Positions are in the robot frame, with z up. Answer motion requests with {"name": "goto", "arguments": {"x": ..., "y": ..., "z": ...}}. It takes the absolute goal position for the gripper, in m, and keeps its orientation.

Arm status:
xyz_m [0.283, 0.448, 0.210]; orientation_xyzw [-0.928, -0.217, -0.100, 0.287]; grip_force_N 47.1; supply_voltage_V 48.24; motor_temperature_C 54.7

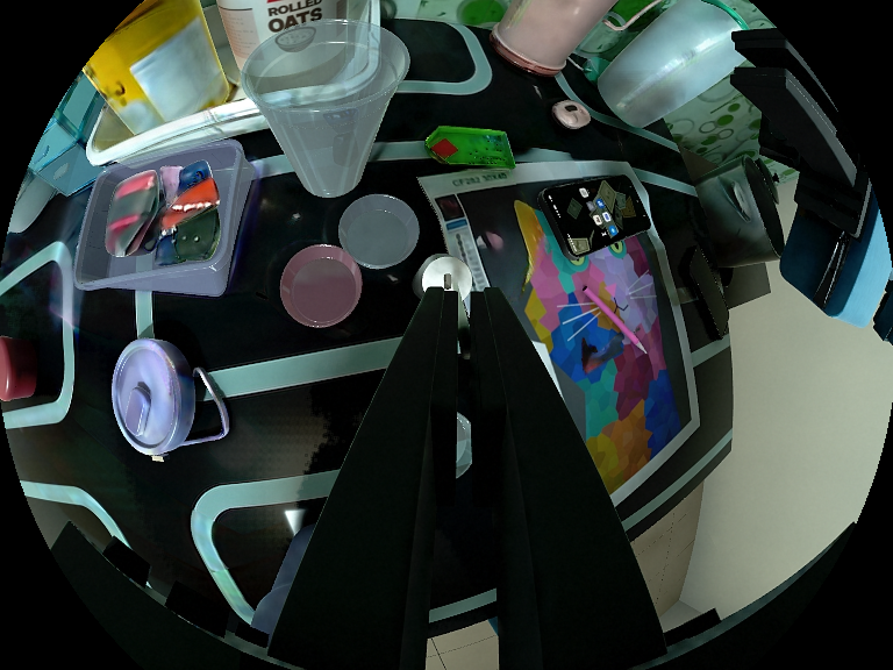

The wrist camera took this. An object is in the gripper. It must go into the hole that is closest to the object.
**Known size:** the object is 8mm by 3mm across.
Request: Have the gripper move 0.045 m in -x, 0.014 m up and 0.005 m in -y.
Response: {"name": "goto", "arguments": {"x": 0.238, "y": 0.443, "z": 0.224}}
